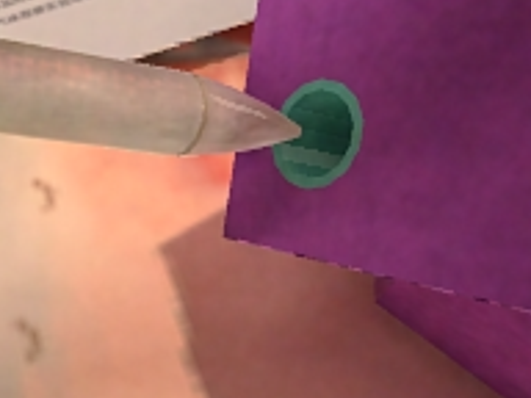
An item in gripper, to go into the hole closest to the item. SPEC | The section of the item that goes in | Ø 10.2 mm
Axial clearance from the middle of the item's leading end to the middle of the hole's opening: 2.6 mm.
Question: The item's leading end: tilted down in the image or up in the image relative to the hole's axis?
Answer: up
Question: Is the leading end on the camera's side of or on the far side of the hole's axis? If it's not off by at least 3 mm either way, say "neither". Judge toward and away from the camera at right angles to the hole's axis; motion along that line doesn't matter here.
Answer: neither
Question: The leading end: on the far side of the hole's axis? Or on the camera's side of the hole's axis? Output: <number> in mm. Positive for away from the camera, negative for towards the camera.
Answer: +0.1
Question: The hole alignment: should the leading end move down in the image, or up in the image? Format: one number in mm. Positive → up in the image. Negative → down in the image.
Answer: +0.2
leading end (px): [297, 131]
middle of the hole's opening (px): [313, 133]
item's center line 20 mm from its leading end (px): [163, 111]
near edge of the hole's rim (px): [351, 142]
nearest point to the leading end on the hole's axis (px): [298, 130]
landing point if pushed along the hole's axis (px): [312, 135]
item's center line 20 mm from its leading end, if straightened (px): [168, 102]
